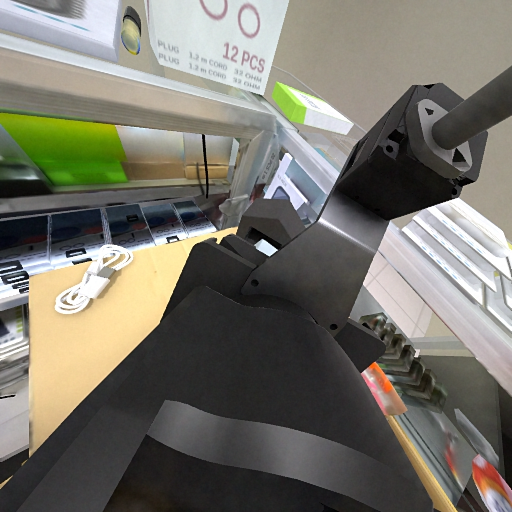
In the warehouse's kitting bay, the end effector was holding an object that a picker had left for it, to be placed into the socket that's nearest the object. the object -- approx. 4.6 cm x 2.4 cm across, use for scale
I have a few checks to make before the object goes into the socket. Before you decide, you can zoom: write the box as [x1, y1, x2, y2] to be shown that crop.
[230, 210, 330, 310]
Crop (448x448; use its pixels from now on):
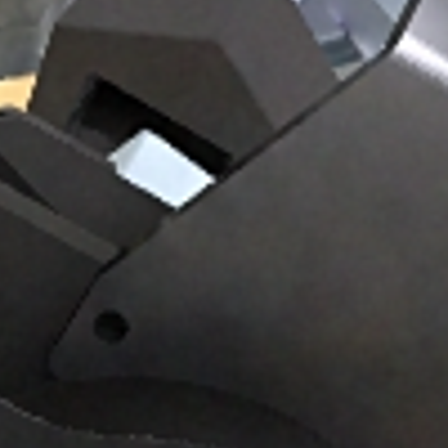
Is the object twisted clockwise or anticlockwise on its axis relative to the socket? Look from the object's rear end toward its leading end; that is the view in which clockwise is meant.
Clockwise
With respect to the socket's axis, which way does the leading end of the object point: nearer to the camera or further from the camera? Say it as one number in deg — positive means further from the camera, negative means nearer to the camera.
-10
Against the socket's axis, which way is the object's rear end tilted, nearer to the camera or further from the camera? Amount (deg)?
Further, 10°
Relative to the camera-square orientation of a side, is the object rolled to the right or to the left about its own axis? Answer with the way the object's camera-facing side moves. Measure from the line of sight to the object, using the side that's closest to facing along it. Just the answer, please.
Right
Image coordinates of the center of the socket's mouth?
[150, 148]
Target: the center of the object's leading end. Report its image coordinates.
[190, 185]
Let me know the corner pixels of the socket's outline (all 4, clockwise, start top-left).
[88, 69], [251, 166], [204, 218], [60, 133]
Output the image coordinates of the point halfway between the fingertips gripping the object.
[165, 264]
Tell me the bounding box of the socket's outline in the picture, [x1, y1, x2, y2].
[60, 69, 251, 218]
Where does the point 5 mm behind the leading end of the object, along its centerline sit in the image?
[184, 198]
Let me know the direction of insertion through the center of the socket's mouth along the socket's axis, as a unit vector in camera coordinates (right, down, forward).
[0.39, -0.70, 0.60]
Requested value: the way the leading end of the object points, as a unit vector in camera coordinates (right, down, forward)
[0.42, -0.79, 0.45]
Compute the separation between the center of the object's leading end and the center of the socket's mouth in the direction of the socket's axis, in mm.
5 mm
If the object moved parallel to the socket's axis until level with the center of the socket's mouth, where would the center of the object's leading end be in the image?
[195, 174]
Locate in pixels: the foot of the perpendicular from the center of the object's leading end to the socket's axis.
[144, 159]
